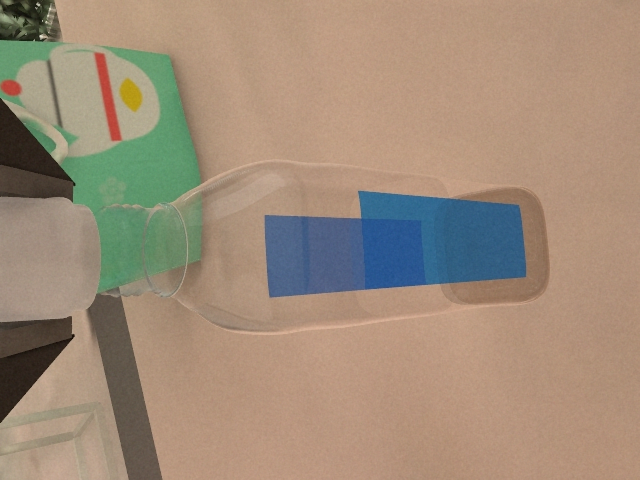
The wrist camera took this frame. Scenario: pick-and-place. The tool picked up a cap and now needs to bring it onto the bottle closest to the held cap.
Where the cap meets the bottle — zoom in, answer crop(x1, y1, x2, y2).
crop(0, 170, 230, 400)
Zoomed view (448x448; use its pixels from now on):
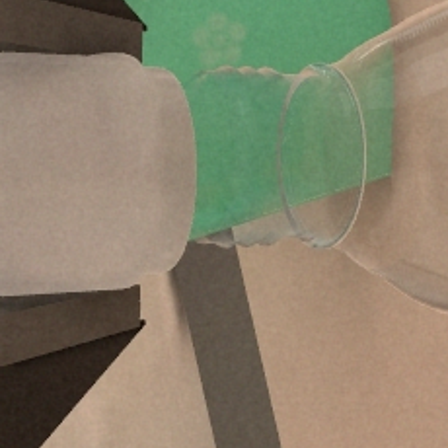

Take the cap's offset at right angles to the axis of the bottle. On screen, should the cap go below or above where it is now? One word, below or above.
above

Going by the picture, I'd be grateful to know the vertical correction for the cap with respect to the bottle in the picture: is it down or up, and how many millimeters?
Up, 1.8 mm
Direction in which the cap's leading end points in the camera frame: [0.76, 0.00, 0.65]
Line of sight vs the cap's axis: 72.8°
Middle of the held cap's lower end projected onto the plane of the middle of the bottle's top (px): (215, 169)
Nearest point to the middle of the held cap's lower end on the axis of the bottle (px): (161, 157)
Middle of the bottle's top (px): (214, 156)
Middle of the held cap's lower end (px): (161, 170)
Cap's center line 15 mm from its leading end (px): (44, 172)
